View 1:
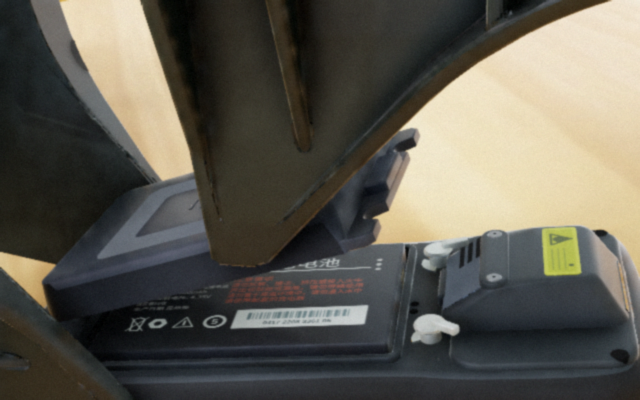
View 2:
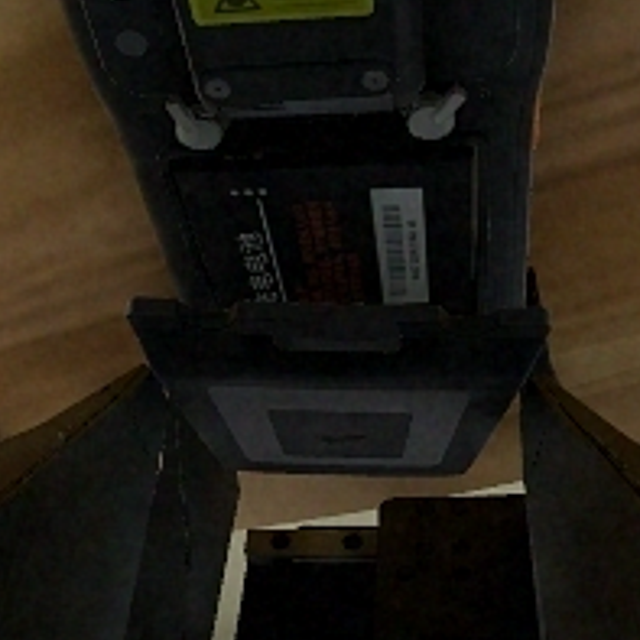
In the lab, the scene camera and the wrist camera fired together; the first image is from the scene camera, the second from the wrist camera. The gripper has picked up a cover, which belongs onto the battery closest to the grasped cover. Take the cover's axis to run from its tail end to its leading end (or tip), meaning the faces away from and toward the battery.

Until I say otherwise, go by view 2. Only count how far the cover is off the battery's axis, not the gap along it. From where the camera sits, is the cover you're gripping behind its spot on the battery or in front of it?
Behind
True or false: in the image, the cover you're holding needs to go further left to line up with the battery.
True
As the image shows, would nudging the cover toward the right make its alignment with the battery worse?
Yes
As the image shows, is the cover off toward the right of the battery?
Yes
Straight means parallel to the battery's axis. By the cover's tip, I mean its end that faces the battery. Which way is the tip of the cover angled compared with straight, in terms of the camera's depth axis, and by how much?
Toward the camera, 14°
